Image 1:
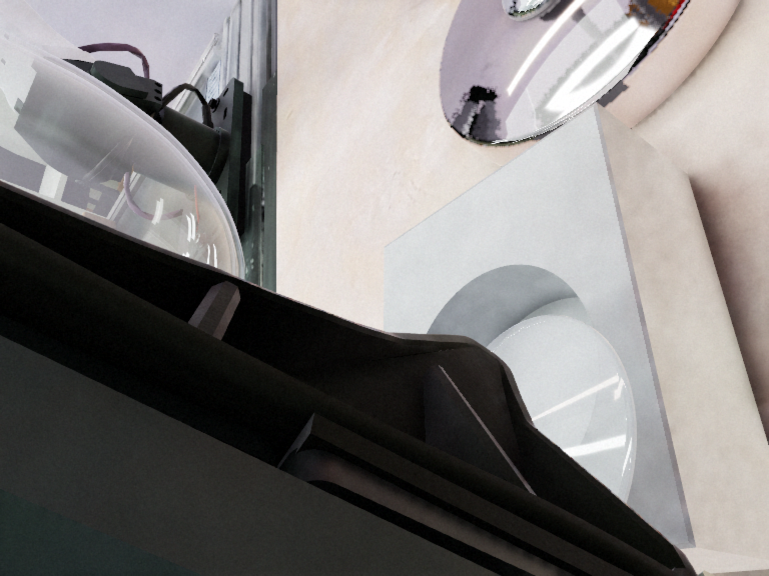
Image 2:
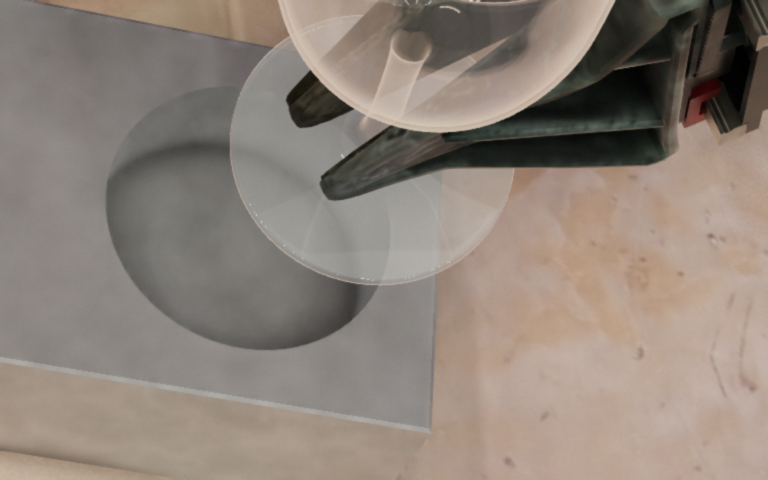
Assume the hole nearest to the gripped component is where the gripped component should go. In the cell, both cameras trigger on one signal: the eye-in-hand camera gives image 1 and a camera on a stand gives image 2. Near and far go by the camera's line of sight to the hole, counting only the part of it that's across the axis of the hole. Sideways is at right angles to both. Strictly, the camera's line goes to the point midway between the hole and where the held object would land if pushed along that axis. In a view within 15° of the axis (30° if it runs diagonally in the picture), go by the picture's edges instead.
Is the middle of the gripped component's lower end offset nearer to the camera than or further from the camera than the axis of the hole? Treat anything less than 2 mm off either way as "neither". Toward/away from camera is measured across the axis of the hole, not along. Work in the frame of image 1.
Nearer
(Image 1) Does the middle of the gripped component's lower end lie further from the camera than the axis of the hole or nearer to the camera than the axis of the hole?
Nearer
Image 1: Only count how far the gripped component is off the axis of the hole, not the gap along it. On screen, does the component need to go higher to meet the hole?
Yes
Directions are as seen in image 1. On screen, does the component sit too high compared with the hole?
No
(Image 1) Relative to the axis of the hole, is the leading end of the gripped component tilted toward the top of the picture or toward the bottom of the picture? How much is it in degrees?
Down, 4°
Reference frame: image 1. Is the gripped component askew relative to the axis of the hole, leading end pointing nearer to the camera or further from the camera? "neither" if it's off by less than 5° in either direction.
Nearer
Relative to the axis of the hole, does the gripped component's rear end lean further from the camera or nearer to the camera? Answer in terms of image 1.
Further
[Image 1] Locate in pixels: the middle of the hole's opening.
(489, 382)
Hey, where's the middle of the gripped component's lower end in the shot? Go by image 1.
(517, 456)
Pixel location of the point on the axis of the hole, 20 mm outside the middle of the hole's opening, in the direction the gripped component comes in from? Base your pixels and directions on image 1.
(436, 364)
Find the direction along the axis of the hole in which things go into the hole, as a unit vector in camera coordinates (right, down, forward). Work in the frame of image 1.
[0.78, 0.31, 0.54]
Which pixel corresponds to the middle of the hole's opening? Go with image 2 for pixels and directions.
(249, 215)
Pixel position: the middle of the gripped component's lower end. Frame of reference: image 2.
(372, 150)
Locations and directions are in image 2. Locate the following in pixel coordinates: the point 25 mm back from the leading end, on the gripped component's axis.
(387, 111)
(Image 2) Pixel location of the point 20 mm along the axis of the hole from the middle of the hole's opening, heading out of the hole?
(271, 177)
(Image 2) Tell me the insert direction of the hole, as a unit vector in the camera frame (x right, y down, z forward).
[-0.29, 0.43, 0.85]
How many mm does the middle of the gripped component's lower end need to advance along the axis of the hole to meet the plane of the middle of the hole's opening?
12 mm
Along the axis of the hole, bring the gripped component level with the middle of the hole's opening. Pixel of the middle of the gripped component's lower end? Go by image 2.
(358, 172)
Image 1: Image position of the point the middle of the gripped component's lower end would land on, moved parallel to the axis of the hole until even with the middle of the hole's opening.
(550, 464)
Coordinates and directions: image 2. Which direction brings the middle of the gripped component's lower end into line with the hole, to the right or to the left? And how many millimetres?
Left, 17 mm
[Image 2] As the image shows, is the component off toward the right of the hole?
Yes
